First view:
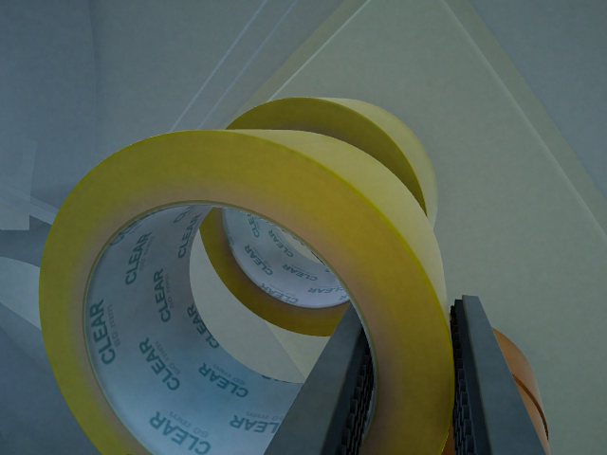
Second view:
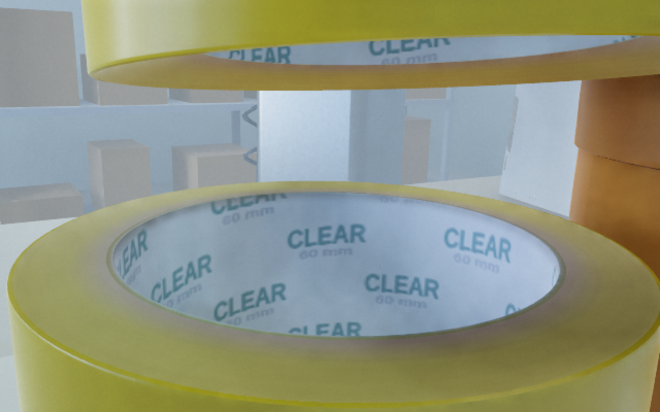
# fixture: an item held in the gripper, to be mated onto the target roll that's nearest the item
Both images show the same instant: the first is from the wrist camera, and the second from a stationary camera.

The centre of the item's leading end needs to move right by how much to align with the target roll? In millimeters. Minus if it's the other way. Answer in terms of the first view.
-8.5
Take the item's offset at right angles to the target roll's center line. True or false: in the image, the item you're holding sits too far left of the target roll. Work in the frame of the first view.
False
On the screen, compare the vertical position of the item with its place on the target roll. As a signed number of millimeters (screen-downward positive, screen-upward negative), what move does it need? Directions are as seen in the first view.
-13.0 mm
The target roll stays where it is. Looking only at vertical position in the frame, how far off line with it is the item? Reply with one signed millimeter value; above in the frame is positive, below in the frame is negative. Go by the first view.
-13.0 mm
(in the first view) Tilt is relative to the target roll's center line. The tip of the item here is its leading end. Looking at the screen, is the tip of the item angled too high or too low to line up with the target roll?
Too low
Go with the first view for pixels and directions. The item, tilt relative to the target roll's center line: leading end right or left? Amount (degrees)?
left, 5°
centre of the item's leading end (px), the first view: (288, 281)
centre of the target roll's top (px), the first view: (299, 226)
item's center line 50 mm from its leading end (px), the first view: (232, 342)
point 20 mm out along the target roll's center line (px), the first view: (281, 239)
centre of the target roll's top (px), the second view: (335, 239)
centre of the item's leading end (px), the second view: (411, 76)
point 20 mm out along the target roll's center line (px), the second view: (338, 140)
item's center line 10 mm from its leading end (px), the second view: (411, 24)
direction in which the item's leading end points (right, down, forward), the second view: [0.02, 0.99, 0.15]
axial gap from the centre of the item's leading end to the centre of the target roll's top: 32.2 mm
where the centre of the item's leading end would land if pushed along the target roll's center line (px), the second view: (402, 231)
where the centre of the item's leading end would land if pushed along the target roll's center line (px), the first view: (315, 254)
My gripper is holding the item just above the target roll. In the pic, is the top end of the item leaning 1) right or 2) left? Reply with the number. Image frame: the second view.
2
